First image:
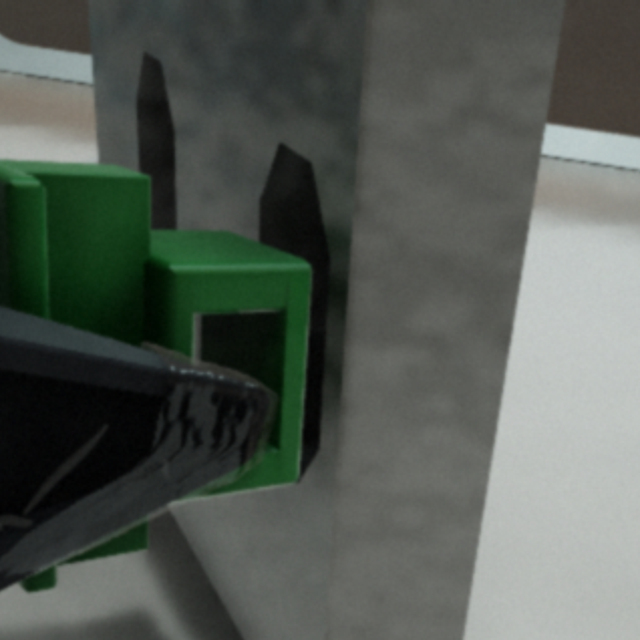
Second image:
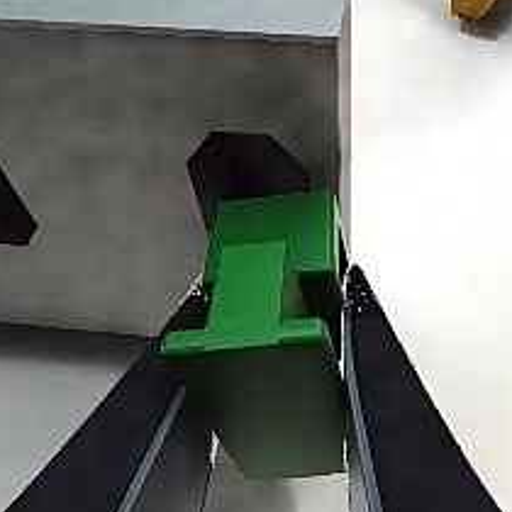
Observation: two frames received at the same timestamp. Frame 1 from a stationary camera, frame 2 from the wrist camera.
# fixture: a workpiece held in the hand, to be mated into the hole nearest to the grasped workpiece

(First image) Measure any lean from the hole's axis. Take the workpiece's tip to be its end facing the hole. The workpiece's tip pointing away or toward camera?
away

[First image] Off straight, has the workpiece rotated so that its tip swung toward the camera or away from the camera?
Away from the camera

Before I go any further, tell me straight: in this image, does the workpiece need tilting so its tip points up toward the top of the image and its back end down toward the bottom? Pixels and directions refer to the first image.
Yes

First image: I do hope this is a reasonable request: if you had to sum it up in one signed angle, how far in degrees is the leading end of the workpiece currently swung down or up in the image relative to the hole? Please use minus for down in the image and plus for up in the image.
-3°

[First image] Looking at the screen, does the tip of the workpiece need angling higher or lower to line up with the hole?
Higher

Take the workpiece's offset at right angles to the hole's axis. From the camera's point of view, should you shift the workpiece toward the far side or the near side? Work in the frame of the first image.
The far side

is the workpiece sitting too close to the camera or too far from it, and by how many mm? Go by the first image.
too close to the camera, 7.1 mm

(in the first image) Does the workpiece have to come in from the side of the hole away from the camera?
No

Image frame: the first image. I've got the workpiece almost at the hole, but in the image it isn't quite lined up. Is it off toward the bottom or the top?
bottom

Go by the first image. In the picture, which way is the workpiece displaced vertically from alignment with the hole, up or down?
Down

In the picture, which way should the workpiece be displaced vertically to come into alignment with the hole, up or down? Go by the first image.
Up

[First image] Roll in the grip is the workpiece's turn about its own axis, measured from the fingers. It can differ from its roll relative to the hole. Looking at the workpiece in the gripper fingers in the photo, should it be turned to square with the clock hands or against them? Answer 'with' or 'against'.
with

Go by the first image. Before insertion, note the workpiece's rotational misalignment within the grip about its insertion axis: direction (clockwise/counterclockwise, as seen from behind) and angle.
Counterclockwise, 8°

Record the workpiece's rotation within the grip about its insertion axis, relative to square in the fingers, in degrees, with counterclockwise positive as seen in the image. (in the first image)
+8°
